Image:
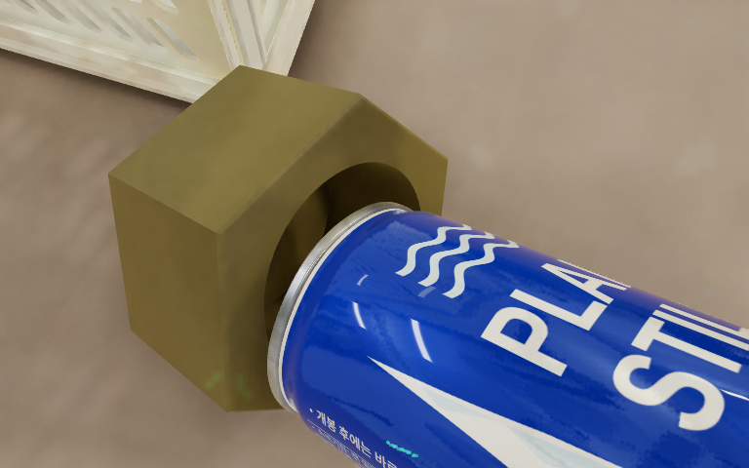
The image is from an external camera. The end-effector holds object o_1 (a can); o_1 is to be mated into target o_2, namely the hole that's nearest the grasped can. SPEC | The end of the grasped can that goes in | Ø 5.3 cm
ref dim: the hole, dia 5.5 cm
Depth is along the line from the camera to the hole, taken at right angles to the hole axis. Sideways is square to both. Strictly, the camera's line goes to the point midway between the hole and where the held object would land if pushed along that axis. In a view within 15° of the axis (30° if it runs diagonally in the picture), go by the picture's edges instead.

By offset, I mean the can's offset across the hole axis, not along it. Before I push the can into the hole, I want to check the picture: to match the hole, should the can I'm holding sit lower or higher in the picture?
higher
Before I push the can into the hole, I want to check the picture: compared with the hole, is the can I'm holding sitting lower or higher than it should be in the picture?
lower
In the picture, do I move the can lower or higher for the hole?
Move it higher in the picture.
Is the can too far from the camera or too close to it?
Too close to the camera, by 5.9 mm.
